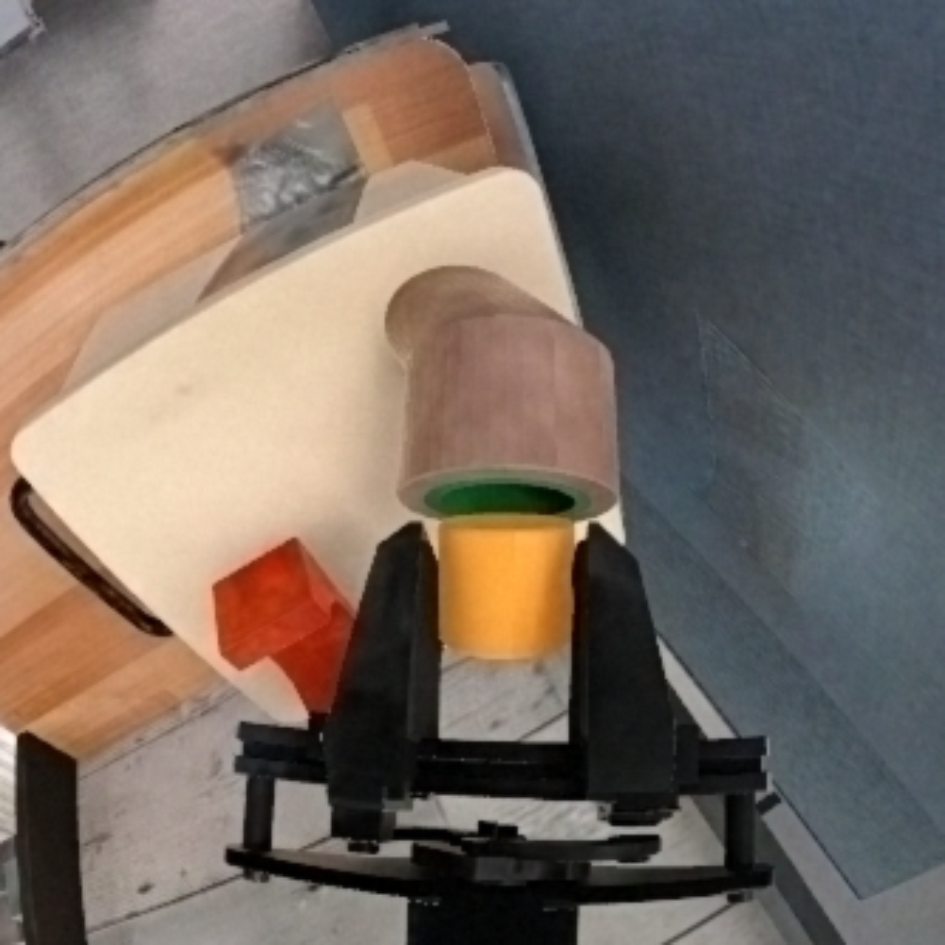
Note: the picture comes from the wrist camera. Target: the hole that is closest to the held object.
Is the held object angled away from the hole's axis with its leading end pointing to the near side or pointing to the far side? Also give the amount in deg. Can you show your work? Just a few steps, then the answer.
If it were straight, the held object would be seen about 76° from end-on
It's seen about 97° from end-on
Its back end leans 97 - 76 = 21° to the far side, so its leading end points to the near side
So: Near side, 21°
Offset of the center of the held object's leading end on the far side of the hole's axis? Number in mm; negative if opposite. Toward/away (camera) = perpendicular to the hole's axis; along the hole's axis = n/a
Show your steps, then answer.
Leading end at (506, 519), hole at (507, 503)
Gap along the axis ≈ 4.8 mm
Pushed straight in, it lands at (506, 496)
Its miss has a component of 6.3 px to the near side
Scale that way ≈ 1.33 px/mm
Offset = 6.3 / 1.33 = 4.7 mm
So: -4.7
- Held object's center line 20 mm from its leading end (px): (506, 616)
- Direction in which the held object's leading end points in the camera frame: [0.00, -0.99, -0.14]
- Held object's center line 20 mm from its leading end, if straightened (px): (504, 620)
